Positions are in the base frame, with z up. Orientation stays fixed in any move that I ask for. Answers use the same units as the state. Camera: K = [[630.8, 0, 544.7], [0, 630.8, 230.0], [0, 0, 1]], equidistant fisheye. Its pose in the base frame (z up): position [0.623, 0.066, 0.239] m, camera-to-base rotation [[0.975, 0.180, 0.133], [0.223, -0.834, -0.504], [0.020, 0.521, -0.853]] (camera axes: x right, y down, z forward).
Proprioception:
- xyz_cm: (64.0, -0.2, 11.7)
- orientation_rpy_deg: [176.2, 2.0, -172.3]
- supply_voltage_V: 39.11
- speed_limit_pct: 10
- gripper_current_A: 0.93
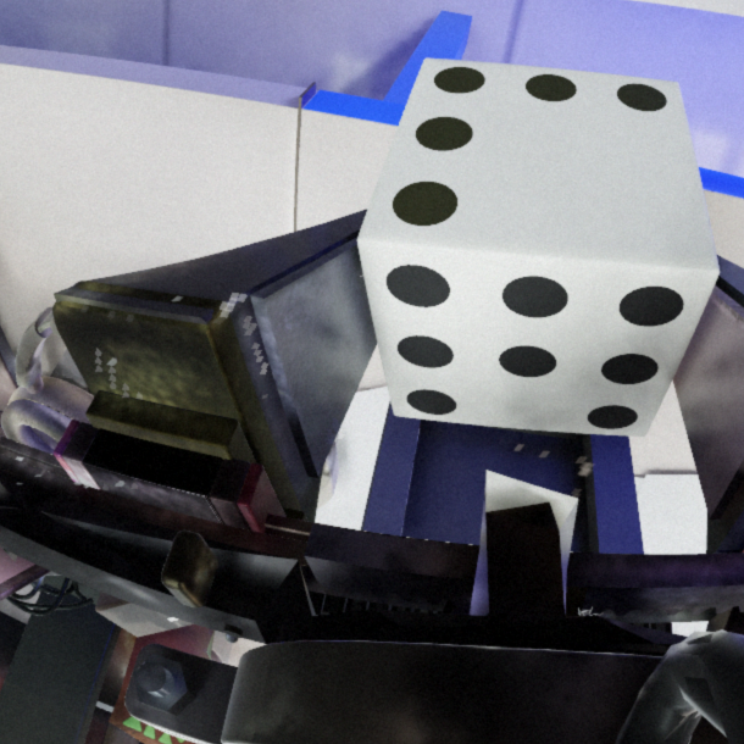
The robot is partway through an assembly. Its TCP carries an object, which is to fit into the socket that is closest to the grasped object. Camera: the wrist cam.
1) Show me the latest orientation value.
[176.2, 2.0, -172.3]
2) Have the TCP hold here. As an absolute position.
(64.0, -0.2, 11.7)
